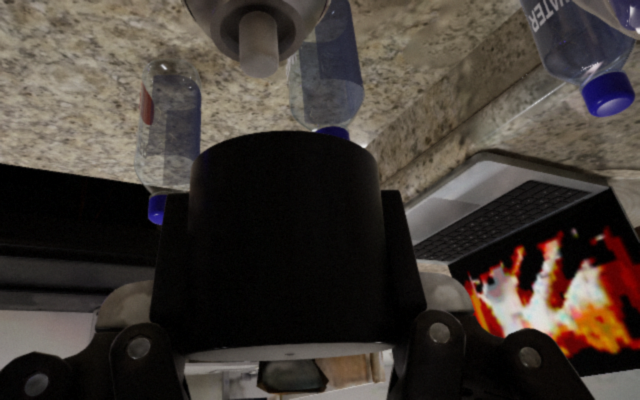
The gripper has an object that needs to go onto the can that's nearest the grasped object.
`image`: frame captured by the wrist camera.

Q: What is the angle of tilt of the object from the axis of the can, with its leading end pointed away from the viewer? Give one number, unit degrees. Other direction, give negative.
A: -4
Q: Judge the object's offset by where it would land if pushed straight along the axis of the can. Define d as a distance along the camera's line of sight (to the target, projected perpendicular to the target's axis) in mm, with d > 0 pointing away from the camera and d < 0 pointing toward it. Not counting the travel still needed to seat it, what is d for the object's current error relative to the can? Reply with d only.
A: 3.0
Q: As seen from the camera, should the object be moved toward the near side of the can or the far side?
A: near
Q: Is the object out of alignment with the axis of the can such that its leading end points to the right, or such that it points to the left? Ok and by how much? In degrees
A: Right, 2 deg
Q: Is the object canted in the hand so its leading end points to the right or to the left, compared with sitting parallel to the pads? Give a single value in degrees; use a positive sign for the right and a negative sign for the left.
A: 0
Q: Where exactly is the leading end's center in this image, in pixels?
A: (285, 176)
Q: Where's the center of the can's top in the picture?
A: (259, 67)
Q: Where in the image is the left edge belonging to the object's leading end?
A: (192, 178)
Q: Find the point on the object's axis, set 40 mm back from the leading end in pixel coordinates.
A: (289, 322)
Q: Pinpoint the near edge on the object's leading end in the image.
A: (285, 129)
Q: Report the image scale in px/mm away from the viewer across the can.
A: 2.2
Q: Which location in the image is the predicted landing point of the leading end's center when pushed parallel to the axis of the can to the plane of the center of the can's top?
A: (279, 73)
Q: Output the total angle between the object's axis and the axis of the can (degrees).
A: 4 deg
